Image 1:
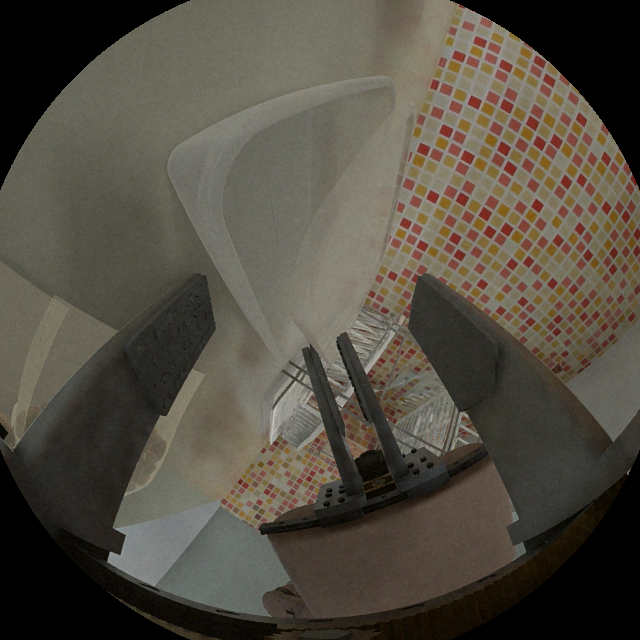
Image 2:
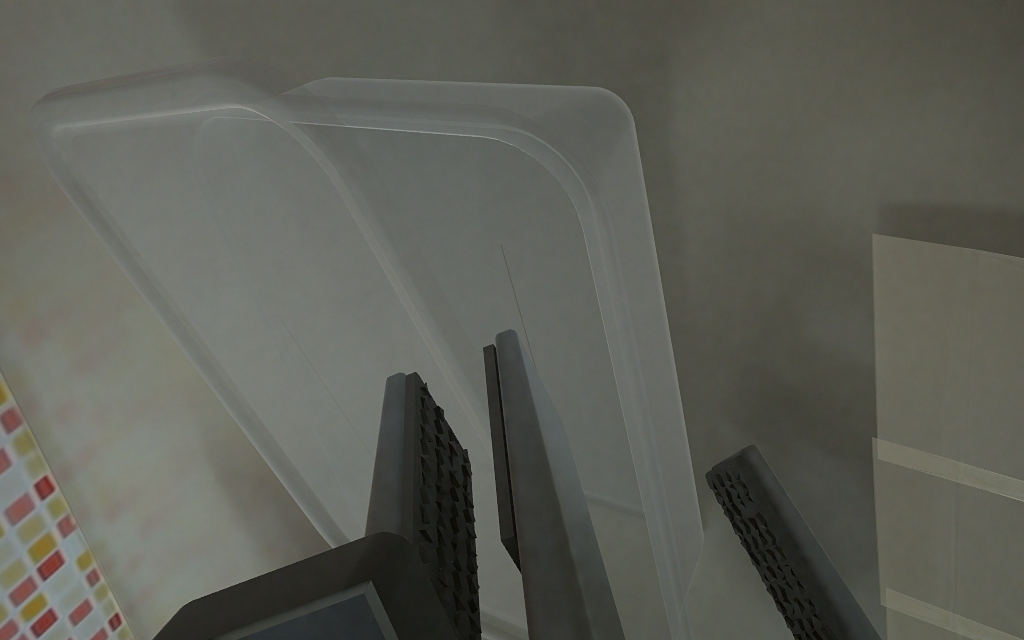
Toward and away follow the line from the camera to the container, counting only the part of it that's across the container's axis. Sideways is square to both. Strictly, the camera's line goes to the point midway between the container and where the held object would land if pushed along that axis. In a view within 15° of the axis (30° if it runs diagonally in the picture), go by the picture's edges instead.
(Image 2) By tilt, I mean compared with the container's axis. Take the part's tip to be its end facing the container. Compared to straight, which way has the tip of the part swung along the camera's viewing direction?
Toward the camera
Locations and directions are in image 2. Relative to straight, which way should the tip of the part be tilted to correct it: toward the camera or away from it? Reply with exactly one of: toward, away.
away
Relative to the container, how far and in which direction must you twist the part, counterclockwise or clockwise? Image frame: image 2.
Twist it 9° clockwise.
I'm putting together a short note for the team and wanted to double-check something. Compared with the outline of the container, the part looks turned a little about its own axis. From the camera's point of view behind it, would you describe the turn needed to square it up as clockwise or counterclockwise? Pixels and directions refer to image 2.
Clockwise
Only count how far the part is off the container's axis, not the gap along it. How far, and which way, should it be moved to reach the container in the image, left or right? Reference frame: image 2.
20.0 mm right
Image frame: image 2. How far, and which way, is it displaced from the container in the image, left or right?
20.0 mm left
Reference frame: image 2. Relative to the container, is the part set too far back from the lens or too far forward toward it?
Too far forward toward the lens, 1.2 mm.
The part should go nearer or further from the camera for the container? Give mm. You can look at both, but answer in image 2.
Further, 1.2 mm.
